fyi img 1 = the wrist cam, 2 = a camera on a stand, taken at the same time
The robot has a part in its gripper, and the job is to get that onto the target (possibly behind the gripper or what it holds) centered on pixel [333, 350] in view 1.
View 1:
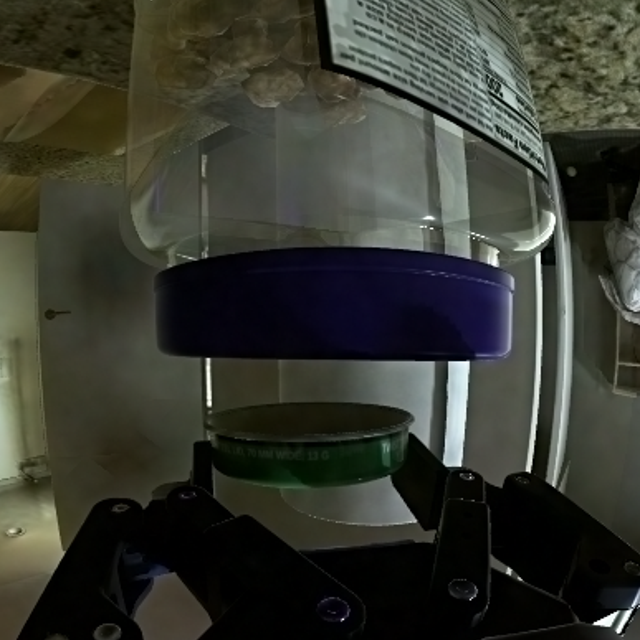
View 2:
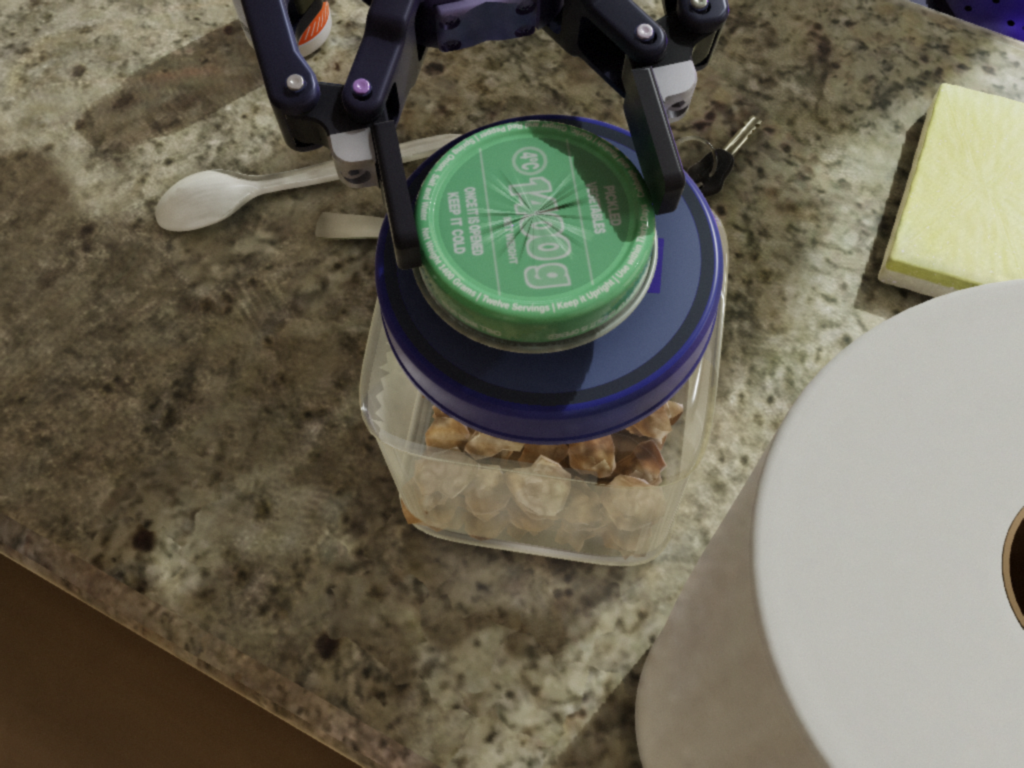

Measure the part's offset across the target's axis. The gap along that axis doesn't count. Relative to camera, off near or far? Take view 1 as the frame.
Far

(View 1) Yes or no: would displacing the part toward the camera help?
Yes

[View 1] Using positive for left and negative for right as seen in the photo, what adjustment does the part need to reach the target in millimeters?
-8.6 mm

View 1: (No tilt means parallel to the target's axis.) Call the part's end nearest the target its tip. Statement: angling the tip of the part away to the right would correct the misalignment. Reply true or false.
true

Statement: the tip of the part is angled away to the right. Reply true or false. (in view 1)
false

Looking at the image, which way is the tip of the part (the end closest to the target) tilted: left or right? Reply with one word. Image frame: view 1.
left
